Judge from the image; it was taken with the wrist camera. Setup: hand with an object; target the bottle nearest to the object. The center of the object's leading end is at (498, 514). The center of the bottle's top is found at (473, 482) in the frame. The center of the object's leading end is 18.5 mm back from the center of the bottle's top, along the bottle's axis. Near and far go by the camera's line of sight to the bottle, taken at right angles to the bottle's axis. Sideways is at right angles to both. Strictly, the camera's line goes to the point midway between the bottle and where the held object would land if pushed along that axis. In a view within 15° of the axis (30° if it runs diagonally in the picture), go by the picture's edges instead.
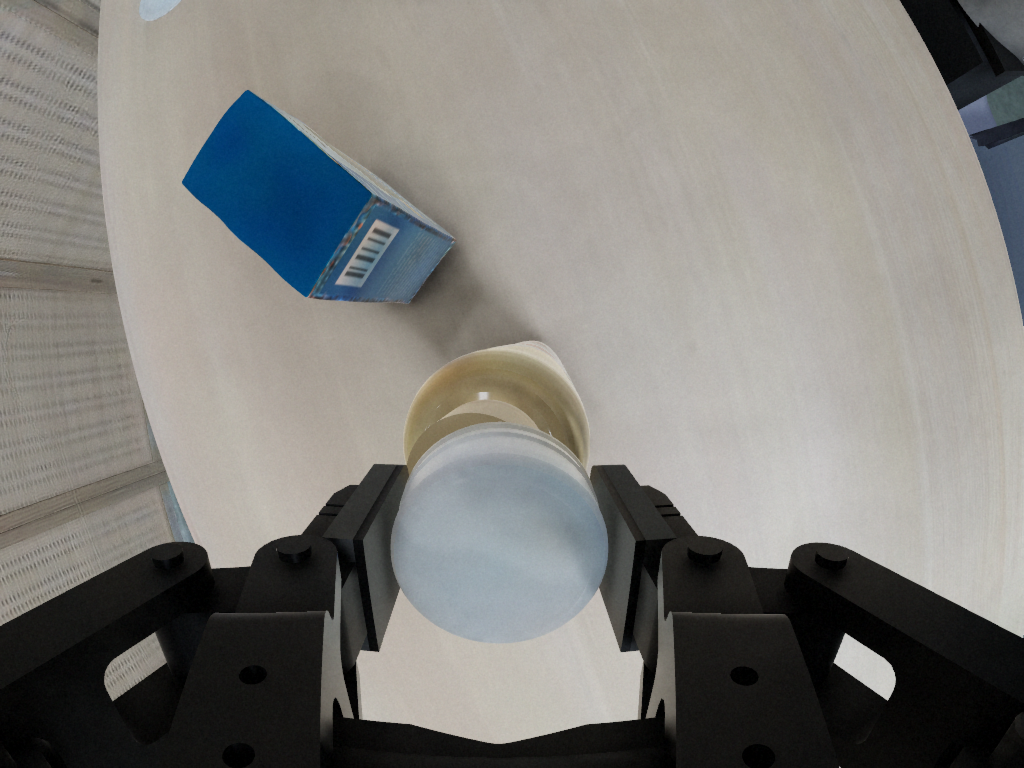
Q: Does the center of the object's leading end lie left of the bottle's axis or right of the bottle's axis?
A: Right

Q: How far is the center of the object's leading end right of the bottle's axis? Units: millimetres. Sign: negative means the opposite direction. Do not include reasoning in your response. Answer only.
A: +8.4

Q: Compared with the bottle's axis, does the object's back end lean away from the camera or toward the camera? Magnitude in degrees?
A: 2° away

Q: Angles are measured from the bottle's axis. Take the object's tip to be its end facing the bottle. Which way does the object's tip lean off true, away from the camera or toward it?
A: Toward

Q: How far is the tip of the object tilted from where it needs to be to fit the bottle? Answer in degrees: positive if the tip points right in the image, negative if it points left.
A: -9°

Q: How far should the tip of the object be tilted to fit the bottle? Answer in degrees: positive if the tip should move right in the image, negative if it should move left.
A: +9°

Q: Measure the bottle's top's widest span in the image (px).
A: 141

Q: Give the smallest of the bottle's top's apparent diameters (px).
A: 131

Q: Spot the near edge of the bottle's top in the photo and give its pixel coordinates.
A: (502, 419)

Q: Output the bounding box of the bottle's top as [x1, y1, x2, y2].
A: [405, 413, 543, 546]

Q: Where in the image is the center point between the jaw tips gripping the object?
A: (499, 517)

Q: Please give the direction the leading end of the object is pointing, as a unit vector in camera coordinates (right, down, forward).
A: [-0.03, -0.19, 0.98]

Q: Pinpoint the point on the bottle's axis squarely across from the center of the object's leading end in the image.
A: (458, 506)

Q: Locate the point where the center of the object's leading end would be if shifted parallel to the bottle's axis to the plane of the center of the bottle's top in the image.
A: (507, 488)
